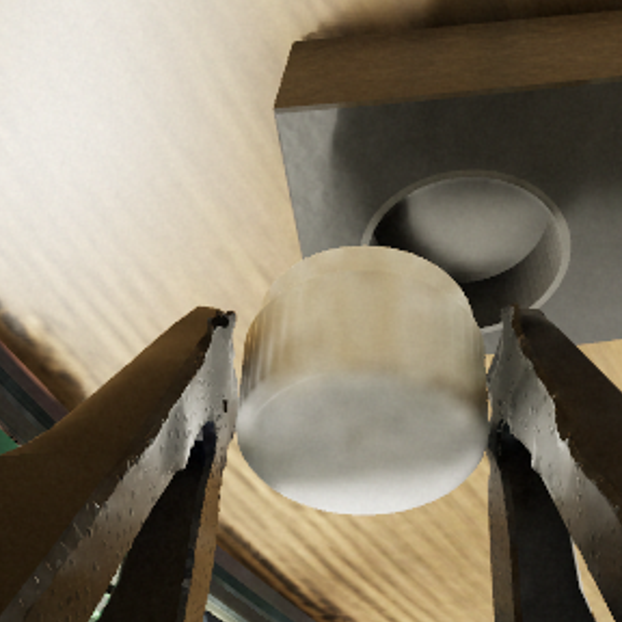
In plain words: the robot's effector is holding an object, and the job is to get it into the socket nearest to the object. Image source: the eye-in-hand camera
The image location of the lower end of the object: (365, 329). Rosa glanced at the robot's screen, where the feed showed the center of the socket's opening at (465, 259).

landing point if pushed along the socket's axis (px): (369, 234)
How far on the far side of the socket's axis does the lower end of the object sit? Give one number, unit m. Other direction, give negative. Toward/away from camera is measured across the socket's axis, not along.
-0.0057
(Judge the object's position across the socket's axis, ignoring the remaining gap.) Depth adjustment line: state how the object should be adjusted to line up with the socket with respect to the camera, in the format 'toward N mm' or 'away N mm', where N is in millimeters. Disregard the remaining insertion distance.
away 5.7 mm
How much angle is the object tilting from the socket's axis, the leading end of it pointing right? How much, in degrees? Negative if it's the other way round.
-1
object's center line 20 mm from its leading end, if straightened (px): (358, 444)
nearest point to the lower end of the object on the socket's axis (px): (476, 354)
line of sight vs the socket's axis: 39 deg
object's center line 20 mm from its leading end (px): (362, 443)
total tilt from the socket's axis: 2 deg
